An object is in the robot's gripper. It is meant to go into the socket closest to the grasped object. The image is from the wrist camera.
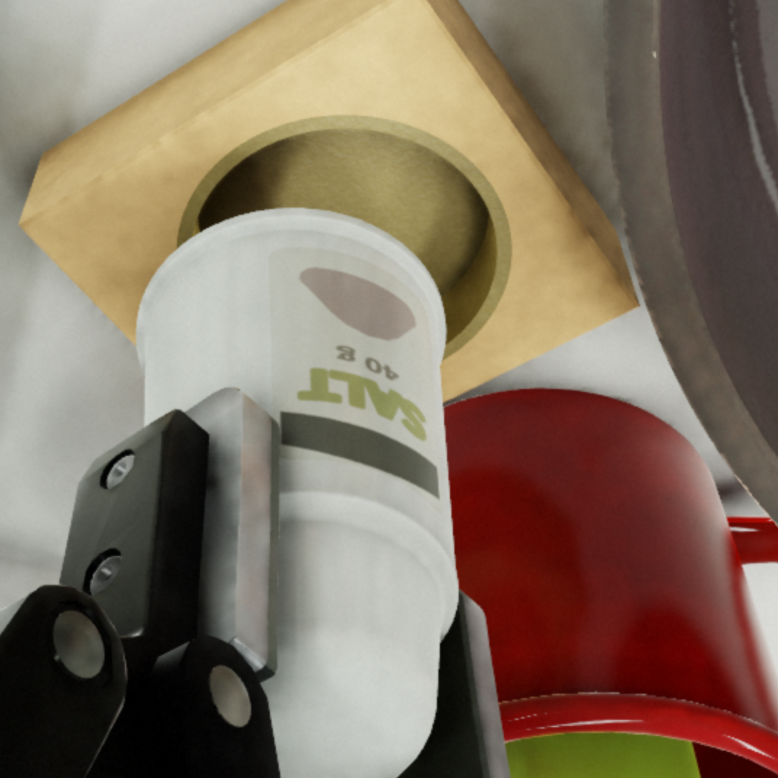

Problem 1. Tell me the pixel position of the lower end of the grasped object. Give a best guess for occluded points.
(291, 332)

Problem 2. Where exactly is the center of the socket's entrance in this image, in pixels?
(343, 260)

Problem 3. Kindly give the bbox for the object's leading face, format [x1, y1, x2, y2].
[138, 205, 444, 443]

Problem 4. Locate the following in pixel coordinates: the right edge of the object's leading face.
(444, 329)

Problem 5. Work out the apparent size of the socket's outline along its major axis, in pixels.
305 px

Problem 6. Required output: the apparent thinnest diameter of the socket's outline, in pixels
247 px

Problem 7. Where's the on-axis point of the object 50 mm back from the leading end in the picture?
(300, 600)

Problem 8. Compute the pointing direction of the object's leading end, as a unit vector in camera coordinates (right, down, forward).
[-0.03, -0.55, 0.84]

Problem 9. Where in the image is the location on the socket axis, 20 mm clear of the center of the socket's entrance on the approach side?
(345, 337)

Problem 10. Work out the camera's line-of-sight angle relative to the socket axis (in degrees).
36°

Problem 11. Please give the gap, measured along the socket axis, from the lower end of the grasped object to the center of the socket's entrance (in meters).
0.0214 m

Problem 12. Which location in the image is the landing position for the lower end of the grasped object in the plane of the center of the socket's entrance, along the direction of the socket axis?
(294, 249)

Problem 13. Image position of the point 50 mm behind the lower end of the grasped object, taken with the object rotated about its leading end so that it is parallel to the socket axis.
(281, 598)

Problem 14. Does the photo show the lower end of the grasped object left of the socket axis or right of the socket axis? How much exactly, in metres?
left, 0.0082 m

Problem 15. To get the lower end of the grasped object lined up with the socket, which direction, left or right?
right

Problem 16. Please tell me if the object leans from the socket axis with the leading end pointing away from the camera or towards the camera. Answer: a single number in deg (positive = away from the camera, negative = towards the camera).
0

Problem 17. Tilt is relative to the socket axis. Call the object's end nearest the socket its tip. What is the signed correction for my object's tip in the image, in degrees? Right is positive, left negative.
3°

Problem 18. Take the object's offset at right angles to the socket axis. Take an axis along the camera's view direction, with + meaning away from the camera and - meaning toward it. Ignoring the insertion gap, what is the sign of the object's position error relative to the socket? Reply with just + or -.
-

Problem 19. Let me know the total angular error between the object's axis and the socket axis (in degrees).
3°

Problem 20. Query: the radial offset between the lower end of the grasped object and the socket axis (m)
0.0084 m
